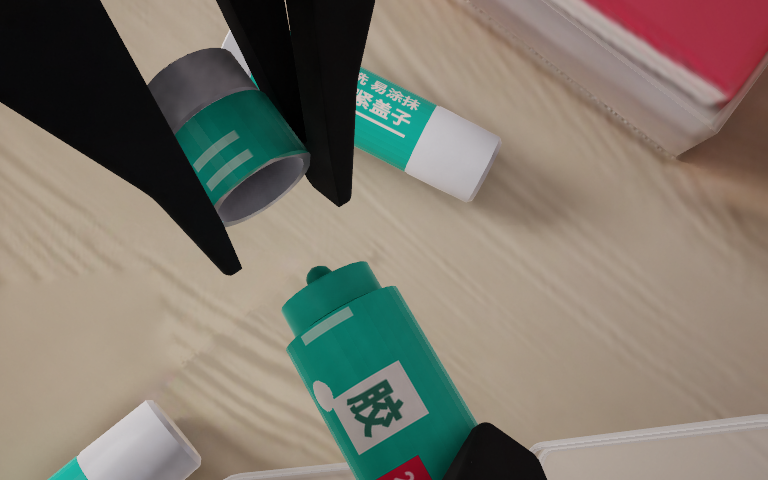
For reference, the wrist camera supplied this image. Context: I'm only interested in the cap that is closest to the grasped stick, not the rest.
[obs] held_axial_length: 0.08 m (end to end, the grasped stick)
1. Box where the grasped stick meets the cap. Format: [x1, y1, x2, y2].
[140, 0, 600, 460]
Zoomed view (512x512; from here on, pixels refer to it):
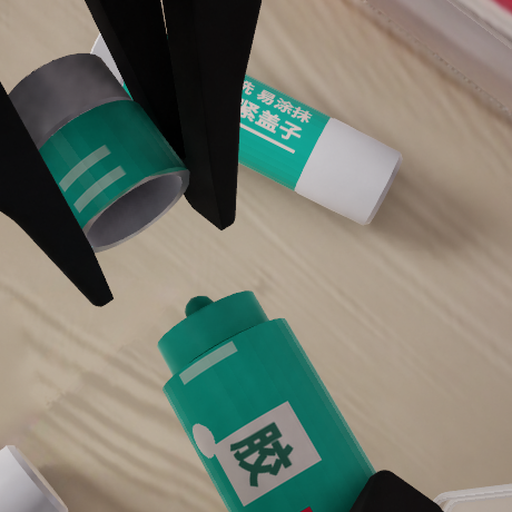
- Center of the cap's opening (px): (135, 211)
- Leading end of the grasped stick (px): (193, 297)
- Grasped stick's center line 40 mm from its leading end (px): (306, 495)
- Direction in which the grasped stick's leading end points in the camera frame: [-0.50, -0.83, 0.23]
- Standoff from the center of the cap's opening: 19.8 mm
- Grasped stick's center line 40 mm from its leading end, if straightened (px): (326, 481)
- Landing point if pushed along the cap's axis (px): (131, 212)

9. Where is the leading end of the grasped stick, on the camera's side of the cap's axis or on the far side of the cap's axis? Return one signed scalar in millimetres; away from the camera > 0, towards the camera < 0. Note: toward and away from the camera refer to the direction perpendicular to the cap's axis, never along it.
-0.4

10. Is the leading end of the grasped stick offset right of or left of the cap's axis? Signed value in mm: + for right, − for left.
-0.6

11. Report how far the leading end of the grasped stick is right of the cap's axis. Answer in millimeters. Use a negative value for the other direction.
-0.6

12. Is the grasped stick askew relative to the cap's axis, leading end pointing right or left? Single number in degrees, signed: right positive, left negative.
6

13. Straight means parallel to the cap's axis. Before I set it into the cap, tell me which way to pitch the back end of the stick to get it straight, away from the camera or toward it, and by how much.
Away from the camera by 2°

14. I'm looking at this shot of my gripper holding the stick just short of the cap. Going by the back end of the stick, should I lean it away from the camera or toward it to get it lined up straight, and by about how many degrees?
Away from the camera, 2°
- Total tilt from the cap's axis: 6°
